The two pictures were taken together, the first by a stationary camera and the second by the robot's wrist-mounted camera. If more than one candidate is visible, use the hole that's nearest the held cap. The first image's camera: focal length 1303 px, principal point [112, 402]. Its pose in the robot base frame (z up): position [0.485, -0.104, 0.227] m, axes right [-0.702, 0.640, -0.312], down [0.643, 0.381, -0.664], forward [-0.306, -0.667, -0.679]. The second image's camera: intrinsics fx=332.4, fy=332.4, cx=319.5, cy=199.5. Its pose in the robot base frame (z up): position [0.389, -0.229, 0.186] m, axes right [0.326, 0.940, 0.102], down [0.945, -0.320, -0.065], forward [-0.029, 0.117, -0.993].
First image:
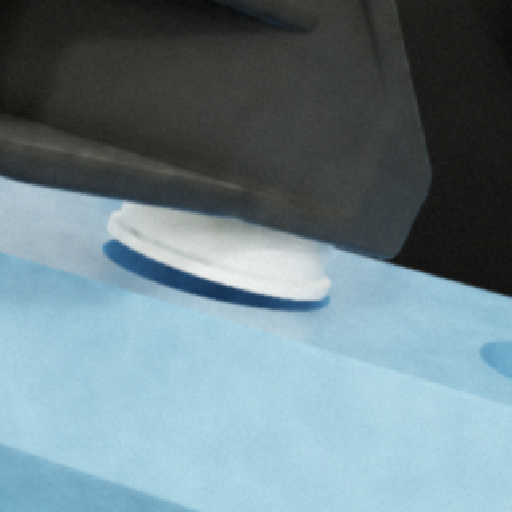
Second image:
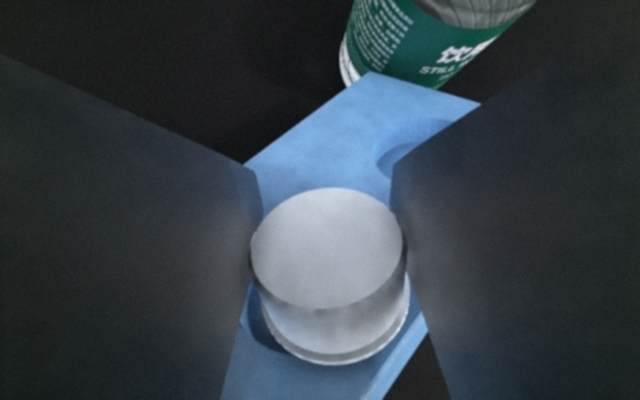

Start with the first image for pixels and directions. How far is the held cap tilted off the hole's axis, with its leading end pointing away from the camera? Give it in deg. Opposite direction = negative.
-2

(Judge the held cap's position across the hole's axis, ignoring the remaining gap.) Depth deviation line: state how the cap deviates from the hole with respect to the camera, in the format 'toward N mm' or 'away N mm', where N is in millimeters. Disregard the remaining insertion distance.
toward 9 mm

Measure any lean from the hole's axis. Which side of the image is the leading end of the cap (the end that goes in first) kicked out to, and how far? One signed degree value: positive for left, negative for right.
4°

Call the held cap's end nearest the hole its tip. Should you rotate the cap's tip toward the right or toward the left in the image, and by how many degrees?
Toward the right, 4°
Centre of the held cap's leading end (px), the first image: [216, 259]
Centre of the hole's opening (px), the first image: [216, 272]
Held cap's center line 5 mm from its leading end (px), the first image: [227, 225]
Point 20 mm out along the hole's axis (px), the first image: [249, 137]
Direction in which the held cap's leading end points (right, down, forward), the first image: [-0.28, 0.91, 0.30]
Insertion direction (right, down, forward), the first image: [-0.21, 0.92, 0.32]
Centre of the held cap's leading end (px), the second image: [334, 288]
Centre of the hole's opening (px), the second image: [304, 279]
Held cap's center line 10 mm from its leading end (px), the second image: [329, 262]
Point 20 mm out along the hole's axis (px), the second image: [287, 230]
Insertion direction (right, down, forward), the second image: [0.13, 0.66, 0.74]
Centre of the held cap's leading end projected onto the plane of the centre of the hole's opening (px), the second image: [335, 295]
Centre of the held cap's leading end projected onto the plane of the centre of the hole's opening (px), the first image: [210, 284]
